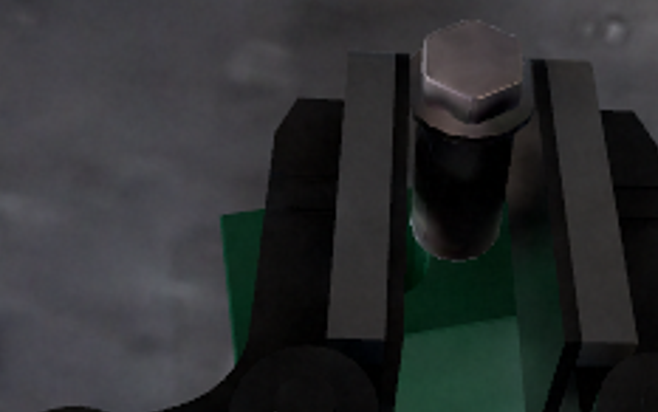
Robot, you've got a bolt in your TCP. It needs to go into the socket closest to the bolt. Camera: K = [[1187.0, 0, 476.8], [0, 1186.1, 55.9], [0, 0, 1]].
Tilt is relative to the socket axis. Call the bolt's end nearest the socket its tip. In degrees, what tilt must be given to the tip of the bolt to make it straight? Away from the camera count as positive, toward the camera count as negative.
+3°
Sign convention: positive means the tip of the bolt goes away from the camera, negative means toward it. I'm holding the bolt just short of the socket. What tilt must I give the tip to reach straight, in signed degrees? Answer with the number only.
3
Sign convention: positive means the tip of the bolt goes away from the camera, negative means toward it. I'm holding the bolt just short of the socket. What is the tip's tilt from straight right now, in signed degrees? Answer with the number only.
-3
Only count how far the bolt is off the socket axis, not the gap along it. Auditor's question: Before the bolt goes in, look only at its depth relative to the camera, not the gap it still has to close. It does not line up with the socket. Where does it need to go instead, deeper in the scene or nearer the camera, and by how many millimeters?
Deeper in the scene, 3 mm
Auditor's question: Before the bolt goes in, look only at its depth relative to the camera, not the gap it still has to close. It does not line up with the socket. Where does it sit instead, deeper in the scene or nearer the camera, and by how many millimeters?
Nearer the camera, 3 mm
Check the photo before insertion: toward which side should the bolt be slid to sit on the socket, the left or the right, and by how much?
The left, 9 mm
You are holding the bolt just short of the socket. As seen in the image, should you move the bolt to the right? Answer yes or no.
No
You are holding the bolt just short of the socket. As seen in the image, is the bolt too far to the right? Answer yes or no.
Yes
